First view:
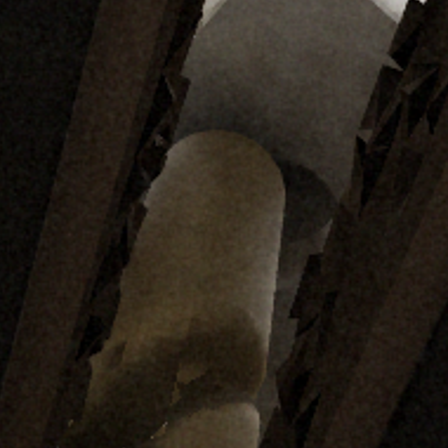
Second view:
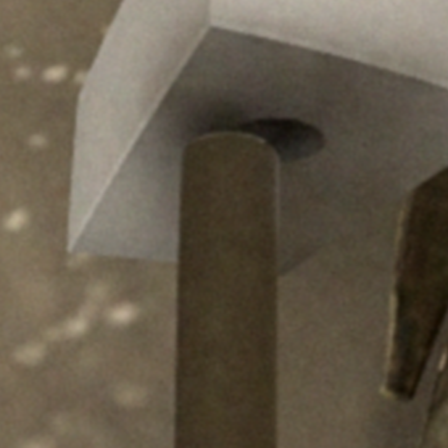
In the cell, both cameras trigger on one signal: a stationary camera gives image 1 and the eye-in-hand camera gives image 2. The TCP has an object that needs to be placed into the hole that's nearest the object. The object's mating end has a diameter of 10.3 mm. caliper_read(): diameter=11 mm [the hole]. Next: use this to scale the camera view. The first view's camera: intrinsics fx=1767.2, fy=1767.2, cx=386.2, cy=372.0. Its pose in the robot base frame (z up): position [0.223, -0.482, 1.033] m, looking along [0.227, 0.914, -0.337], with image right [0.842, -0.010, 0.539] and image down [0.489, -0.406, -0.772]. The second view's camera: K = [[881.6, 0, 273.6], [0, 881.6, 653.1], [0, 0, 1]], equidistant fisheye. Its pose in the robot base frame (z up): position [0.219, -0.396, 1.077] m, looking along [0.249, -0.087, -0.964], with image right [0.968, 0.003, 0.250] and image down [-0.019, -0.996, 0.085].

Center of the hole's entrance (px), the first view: [272, 225]
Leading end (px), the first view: [219, 191]
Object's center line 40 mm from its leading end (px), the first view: [170, 398]
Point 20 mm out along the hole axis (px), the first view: [258, 319]
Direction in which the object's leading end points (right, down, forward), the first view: [-0.02, -0.39, 0.92]
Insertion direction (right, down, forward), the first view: [-0.01, -0.41, 0.91]
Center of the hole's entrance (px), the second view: [275, 141]
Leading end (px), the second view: [229, 151]
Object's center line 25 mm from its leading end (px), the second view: [226, 369]
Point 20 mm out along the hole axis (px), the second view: [274, 306]
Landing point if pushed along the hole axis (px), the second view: [229, 132]
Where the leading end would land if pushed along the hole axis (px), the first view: [221, 182]
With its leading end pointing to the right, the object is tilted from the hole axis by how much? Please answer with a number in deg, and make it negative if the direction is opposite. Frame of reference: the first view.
0
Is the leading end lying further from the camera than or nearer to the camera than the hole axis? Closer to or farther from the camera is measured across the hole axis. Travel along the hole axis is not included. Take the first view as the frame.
Nearer
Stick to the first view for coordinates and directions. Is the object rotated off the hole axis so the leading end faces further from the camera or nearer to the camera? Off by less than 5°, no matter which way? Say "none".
none
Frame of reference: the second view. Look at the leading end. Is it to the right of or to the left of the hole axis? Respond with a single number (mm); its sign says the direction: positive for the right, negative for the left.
-4.9
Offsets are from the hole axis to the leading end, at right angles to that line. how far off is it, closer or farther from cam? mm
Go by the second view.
closer, 2.1 mm
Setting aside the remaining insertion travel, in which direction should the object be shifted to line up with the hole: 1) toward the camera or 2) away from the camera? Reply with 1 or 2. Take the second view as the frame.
2
